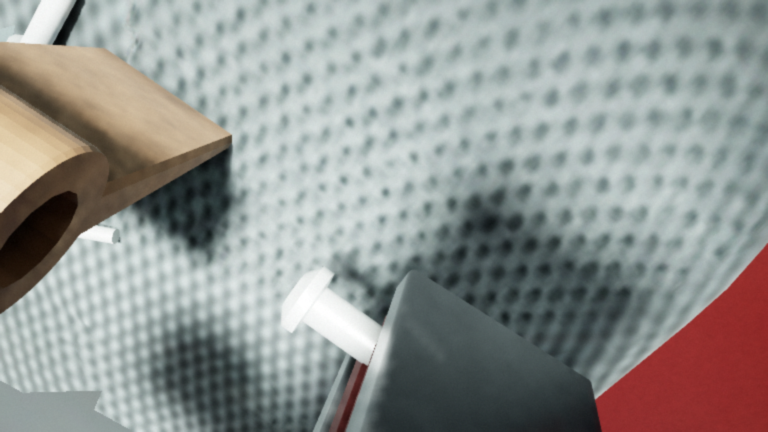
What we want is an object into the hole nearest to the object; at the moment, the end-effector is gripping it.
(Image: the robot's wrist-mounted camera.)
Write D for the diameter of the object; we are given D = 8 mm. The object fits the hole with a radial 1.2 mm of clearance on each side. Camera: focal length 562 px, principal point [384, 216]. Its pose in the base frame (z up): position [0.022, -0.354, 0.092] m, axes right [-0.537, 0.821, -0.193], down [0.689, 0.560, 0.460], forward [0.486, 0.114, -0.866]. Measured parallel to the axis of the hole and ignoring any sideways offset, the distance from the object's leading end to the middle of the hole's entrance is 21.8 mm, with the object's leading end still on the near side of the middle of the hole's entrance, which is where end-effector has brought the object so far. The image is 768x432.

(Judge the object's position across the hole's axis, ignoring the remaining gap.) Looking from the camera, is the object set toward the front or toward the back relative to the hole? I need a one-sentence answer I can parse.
It is set toward the back.

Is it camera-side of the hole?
No.

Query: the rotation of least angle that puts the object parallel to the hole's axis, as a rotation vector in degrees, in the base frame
[-7, 0, -3]
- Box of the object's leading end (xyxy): [272, 259, 315, 319]

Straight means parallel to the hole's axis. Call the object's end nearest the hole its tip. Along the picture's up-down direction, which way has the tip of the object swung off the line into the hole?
Upward

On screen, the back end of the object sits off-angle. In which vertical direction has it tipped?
Down
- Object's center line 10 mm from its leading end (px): [368, 342]
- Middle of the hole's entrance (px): [36, 239]
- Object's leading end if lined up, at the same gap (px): [246, 370]

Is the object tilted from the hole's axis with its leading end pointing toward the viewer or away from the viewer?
Away

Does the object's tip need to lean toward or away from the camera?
It needs to lean toward the camera.
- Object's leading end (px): [294, 289]
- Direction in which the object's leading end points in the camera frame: [-0.82, -0.58, 0.02]
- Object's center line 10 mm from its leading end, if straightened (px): [369, 338]

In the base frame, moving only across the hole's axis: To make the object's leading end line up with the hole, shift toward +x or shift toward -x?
+x

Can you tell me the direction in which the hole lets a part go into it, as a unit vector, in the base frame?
[0.00, -1.00, 0.00]

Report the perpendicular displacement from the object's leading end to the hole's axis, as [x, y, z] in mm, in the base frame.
[1.0, 0.0, 12.0]
